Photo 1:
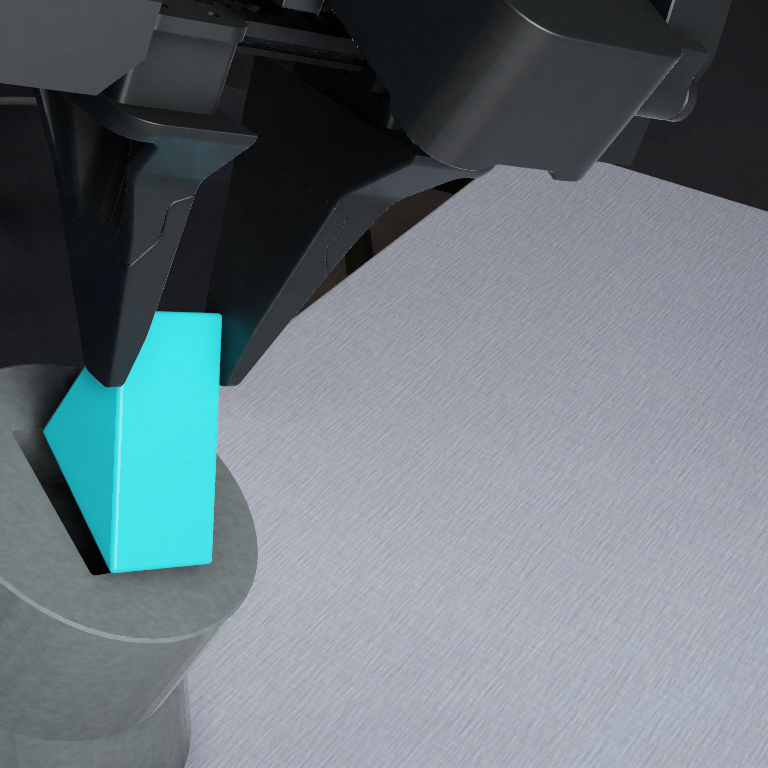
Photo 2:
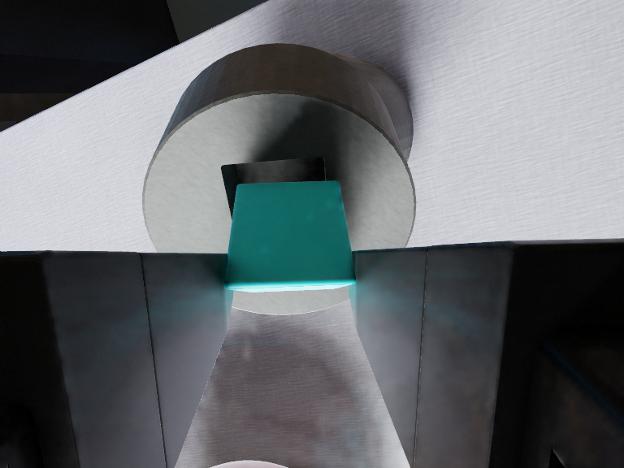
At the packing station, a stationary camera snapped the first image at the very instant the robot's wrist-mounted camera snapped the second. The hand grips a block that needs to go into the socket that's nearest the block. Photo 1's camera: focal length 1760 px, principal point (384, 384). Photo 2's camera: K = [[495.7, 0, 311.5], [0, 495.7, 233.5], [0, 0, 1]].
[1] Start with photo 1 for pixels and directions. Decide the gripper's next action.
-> Turn the block 4 degrees anticlockwise, as seen from its tail end. Shift the block 4.8 mm to the left. Then guide it straight in.

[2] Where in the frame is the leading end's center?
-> (125, 498)

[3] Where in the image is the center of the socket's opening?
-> (102, 494)

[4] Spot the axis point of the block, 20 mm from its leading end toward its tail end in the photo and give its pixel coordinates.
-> (165, 443)

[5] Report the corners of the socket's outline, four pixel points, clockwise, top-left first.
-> (10, 430), (111, 420), (193, 557), (92, 576)

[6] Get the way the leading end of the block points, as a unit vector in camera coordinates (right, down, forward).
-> [-0.53, 0.65, 0.54]

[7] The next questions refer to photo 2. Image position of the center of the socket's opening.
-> (280, 222)

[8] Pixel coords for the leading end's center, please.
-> (290, 238)

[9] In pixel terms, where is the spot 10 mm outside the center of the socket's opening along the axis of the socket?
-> (280, 242)

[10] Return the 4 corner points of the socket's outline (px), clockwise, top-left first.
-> (220, 165), (324, 156), (332, 270), (244, 277)

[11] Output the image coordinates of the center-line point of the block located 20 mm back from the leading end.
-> (291, 284)

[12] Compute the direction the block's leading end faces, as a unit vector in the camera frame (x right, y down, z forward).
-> [-0.05, -0.62, 0.79]

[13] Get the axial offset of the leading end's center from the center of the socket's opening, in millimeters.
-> 3.2

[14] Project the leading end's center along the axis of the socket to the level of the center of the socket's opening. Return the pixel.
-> (290, 231)

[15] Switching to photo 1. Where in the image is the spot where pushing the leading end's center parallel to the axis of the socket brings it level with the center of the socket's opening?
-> (119, 506)
